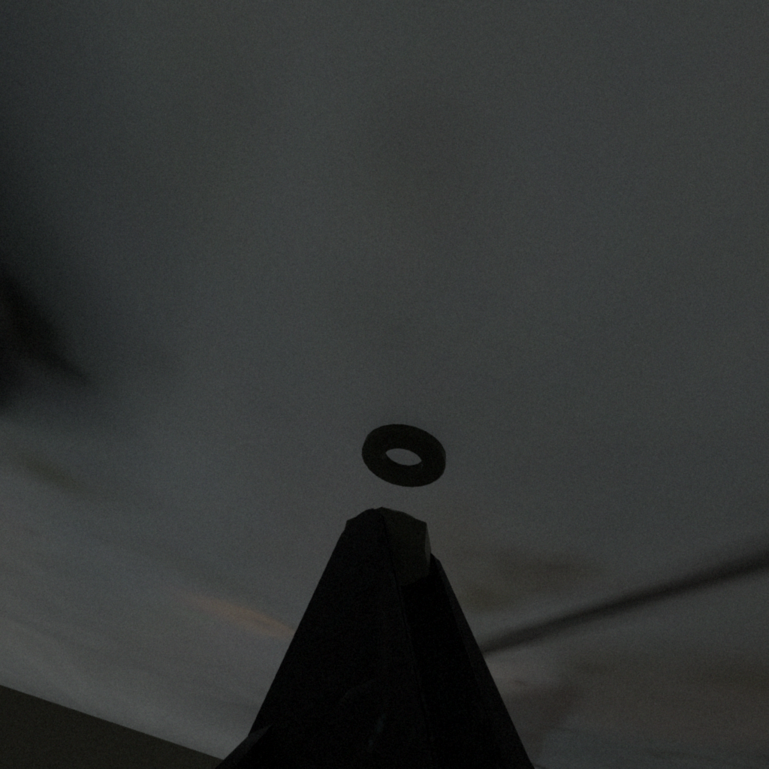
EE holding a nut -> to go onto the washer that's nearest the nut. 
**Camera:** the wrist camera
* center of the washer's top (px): [402, 462]
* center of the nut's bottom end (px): [390, 530]
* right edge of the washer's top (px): [444, 472]
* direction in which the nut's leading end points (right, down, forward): [0.14, -0.59, 0.80]
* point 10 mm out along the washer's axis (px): [392, 504]
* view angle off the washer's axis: 52°
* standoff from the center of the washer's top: 14.3 mm
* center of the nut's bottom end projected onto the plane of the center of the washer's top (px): [403, 467]
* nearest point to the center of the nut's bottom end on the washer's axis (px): [388, 525]

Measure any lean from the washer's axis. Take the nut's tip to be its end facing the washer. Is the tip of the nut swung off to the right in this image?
No.

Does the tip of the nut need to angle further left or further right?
Further right

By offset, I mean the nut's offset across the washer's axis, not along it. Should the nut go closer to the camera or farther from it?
Closer

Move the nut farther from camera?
No

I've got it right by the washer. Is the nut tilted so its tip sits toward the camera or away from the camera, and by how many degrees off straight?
Tip away from the camera, 4°
